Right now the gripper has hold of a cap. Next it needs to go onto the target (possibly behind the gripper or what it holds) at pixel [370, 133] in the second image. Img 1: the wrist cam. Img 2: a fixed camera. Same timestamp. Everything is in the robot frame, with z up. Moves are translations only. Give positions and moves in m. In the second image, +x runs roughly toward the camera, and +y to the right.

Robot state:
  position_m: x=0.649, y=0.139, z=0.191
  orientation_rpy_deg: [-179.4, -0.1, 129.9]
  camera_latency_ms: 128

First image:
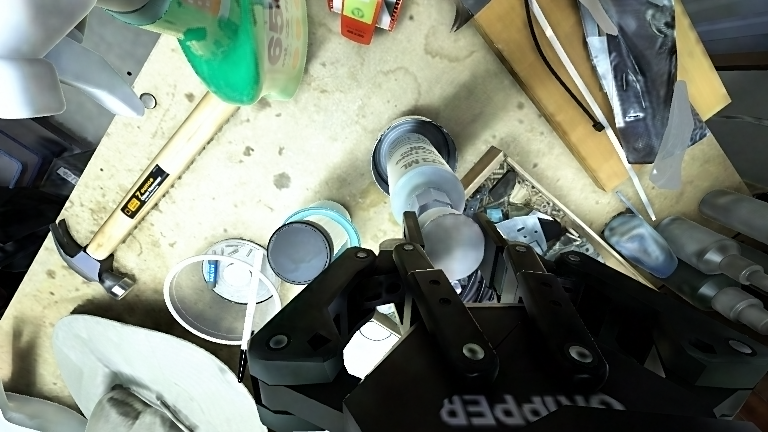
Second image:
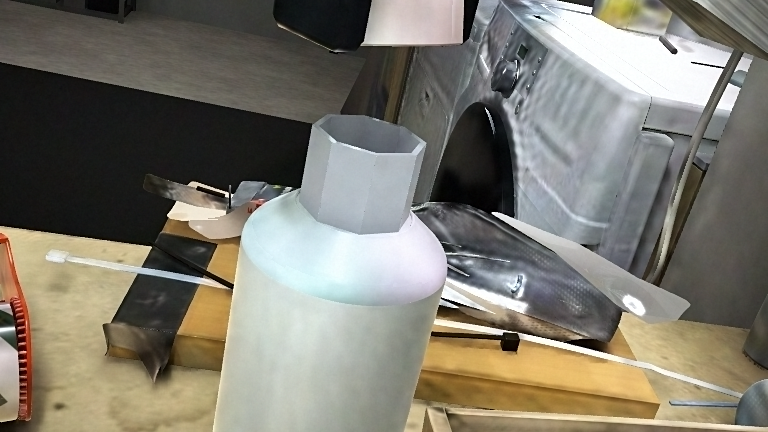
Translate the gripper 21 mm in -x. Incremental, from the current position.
x=-0.021, y=0.000, z=0.000
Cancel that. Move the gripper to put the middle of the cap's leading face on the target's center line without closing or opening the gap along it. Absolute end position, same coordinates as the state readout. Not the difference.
x=0.649, y=0.139, z=0.191
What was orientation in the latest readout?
[-179.4, -0.1, 129.9]
